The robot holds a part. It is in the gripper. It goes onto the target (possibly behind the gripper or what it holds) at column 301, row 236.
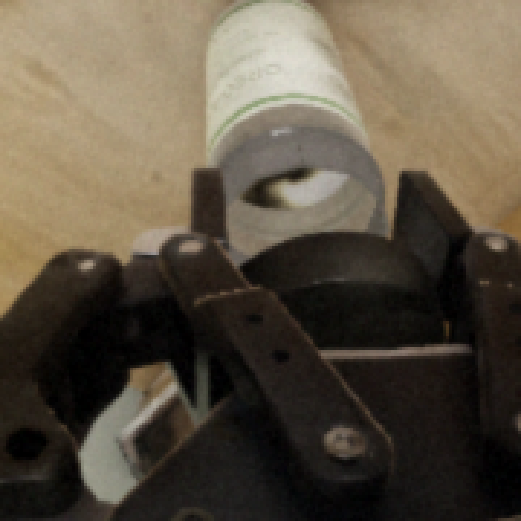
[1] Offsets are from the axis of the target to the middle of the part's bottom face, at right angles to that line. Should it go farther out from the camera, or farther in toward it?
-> Farther in toward the camera, 5 mm.
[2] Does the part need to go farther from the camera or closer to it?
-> Closer to the camera, by 5 mm.
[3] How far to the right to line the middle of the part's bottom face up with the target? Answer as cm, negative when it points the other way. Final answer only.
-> -0.2
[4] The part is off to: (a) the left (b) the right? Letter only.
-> b
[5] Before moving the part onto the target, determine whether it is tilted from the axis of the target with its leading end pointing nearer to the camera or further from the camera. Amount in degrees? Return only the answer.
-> Nearer, 2°
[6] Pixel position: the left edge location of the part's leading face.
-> [217, 331]
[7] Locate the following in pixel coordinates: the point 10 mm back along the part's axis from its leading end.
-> [332, 346]
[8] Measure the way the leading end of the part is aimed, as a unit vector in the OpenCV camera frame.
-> [-0.06, -0.68, 0.73]
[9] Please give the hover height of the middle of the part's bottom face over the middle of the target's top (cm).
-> 2.2 cm
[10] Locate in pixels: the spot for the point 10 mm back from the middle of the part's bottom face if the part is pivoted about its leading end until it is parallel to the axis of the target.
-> [332, 345]
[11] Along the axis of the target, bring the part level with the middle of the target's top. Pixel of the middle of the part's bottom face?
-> [313, 248]
